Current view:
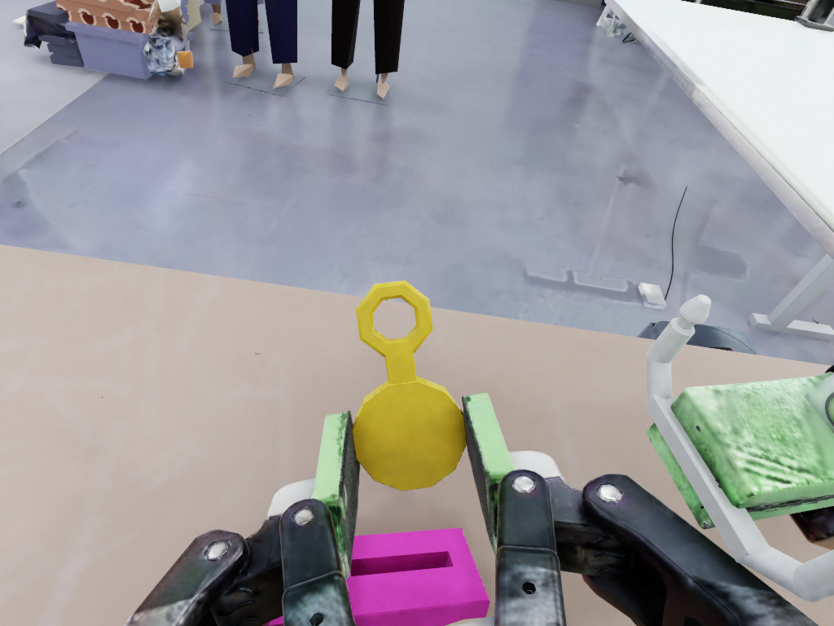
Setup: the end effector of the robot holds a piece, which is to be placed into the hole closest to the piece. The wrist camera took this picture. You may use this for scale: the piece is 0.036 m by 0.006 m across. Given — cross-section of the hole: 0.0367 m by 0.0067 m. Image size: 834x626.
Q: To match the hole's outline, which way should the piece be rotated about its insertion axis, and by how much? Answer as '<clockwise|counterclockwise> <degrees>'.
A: counterclockwise 10
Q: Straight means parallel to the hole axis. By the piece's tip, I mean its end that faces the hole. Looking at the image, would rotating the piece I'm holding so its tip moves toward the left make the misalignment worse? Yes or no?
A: No
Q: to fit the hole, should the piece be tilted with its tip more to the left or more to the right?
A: left
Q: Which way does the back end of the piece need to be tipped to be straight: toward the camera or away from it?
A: The back end needs to be tipped toward the camera.
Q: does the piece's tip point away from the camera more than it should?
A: no
